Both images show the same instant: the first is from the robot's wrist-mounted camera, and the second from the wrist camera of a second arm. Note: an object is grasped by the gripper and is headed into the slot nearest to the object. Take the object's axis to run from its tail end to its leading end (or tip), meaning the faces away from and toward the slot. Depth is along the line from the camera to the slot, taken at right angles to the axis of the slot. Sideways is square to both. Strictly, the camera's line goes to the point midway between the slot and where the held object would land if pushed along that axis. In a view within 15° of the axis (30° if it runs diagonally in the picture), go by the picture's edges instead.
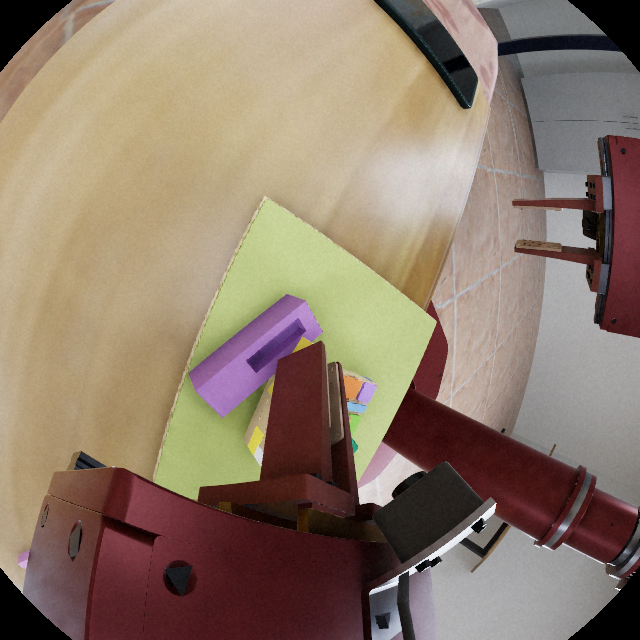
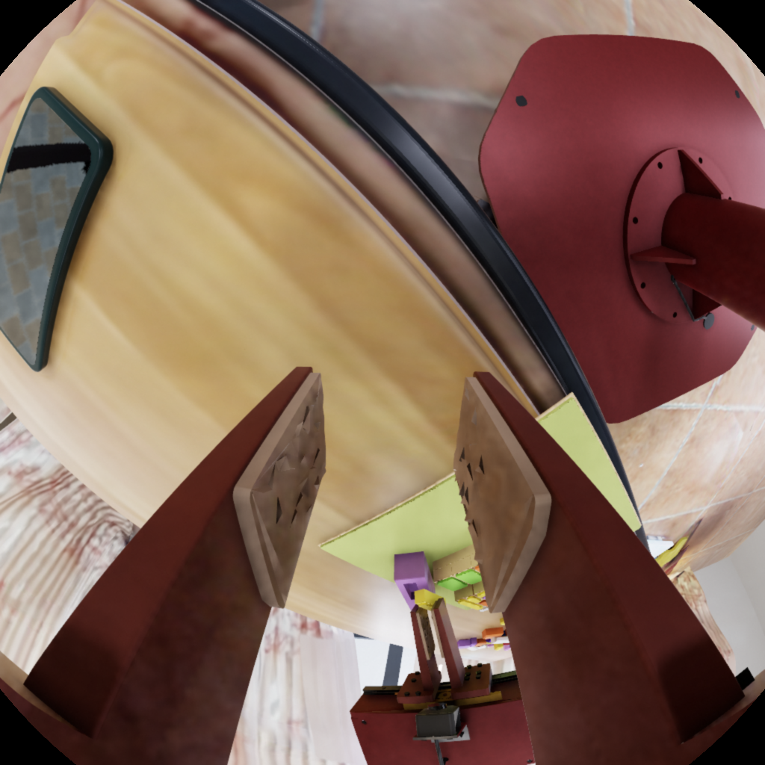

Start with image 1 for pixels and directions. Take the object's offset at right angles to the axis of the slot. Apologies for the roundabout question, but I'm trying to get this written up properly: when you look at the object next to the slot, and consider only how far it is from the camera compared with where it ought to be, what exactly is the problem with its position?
It's too far from the camera
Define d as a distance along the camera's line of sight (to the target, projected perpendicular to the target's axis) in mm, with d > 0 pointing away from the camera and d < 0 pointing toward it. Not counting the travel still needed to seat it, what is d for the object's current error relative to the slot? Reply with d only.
11
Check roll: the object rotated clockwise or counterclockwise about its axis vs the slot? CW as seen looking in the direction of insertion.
counterclockwise
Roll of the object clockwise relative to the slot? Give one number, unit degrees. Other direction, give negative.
-22
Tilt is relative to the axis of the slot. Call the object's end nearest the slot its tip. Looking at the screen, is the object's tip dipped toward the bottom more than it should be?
No
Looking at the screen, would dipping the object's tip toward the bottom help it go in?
Yes
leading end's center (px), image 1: x=290, y=366
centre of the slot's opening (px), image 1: x=277, y=345
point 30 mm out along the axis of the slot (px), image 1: x=309, y=368
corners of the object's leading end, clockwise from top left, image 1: x=302, y=336, x=313, y=343, x=279, y=395, x=267, y=390
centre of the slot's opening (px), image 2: x=413, y=591
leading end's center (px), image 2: x=430, y=595
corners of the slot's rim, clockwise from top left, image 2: x=403, y=584, x=415, y=582, x=422, y=598, x=411, y=599
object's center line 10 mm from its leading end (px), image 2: x=431, y=607
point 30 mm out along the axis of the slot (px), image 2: x=414, y=629
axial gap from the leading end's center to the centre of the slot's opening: 4 mm
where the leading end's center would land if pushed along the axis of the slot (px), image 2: x=430, y=590
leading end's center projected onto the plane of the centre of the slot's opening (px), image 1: x=287, y=364
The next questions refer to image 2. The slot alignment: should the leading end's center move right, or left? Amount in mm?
left, 12 mm
